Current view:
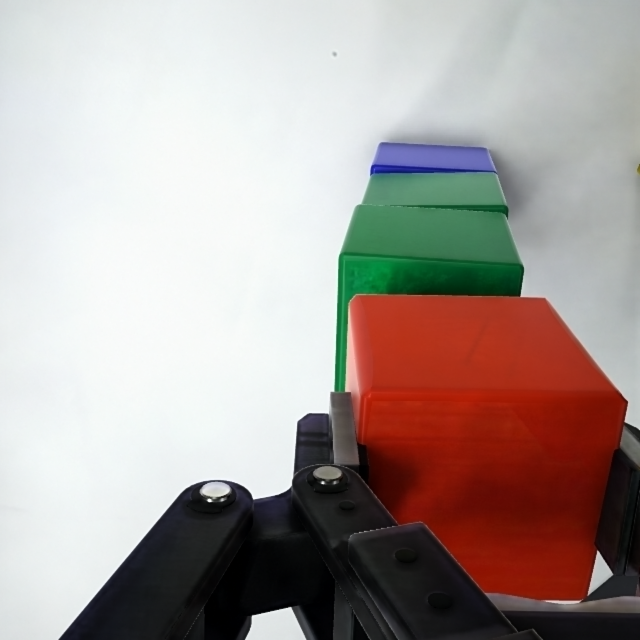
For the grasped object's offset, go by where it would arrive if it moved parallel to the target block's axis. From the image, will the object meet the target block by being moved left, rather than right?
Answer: Yes
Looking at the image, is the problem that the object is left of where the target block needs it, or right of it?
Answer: It's right of it.
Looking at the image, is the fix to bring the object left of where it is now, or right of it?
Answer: The fix is to bring it left.
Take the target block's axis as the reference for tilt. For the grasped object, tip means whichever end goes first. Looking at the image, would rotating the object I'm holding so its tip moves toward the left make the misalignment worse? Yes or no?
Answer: Yes
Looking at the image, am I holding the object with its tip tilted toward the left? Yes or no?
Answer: Yes
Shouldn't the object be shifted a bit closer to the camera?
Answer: Yes
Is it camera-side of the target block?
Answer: No.
